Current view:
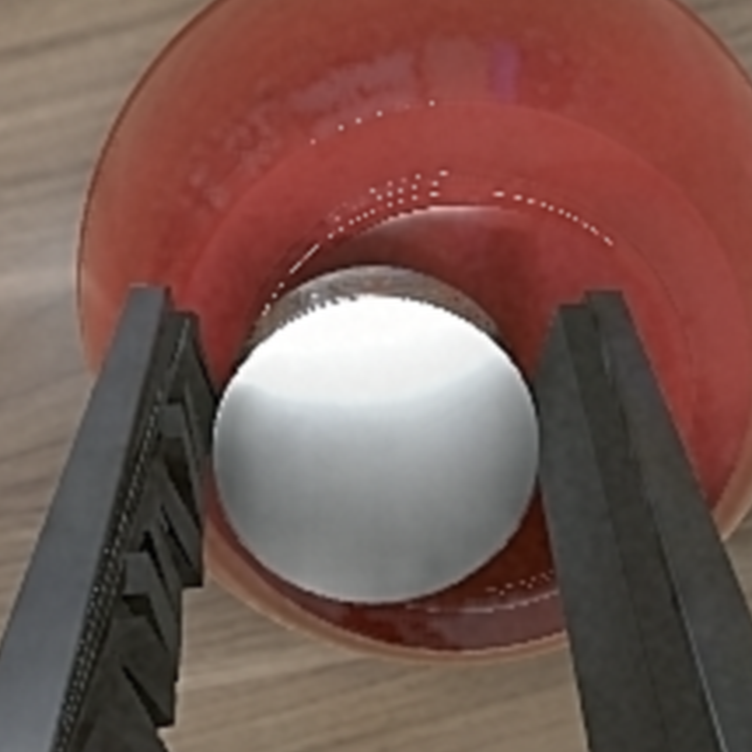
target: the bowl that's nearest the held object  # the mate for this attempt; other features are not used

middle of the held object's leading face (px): (374, 411)
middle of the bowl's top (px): (460, 405)
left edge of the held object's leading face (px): (225, 426)
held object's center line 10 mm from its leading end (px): (377, 446)
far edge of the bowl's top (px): (472, 588)
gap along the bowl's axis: 11.4 mm
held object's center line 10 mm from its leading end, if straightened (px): (371, 446)
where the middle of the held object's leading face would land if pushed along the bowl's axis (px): (377, 380)
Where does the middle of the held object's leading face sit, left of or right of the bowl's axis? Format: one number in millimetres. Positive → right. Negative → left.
-11.8
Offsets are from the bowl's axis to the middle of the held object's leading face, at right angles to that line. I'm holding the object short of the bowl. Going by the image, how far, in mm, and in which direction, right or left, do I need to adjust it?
11.8 mm, right
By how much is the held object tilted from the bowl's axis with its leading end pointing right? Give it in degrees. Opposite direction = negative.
-3.6
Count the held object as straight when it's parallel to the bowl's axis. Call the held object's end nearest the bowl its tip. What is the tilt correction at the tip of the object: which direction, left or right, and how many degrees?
Right, 3.6°
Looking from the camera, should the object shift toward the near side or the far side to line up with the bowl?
Far side
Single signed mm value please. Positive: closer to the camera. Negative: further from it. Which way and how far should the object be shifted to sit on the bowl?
-4.6
